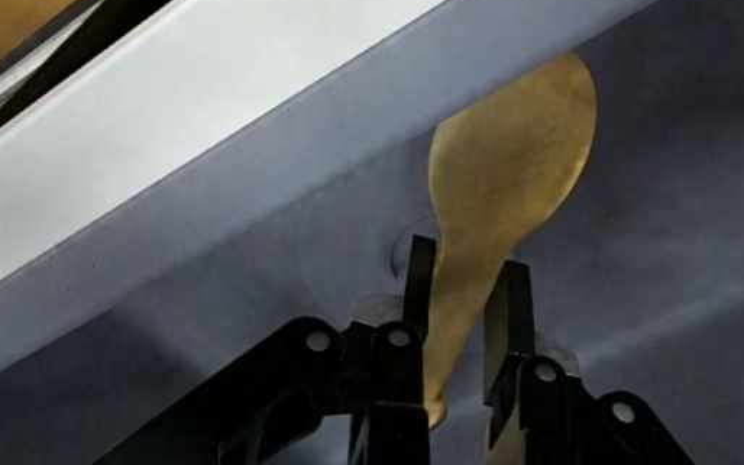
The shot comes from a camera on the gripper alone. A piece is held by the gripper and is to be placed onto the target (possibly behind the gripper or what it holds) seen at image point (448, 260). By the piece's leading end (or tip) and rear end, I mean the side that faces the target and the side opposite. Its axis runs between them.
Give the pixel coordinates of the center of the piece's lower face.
(449, 279)

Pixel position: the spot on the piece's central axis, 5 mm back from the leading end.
(453, 291)

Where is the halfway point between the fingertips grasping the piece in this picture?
(459, 273)

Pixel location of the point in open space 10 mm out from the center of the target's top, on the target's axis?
(451, 281)

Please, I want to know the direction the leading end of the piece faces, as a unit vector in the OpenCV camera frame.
[-0.16, -0.70, 0.70]

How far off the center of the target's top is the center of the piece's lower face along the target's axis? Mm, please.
9 mm

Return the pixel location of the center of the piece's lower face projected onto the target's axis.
(451, 278)

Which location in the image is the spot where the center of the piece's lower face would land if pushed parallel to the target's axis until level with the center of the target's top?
(447, 261)

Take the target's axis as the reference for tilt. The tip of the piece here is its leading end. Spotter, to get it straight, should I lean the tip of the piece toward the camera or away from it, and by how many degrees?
Away from the camera, 7°

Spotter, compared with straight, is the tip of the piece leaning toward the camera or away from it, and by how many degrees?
Toward the camera, 7°

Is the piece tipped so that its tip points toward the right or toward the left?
Its tip points toward the left.

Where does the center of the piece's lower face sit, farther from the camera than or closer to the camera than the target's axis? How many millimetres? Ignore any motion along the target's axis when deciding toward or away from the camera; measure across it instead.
0 mm

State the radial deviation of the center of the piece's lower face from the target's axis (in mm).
1
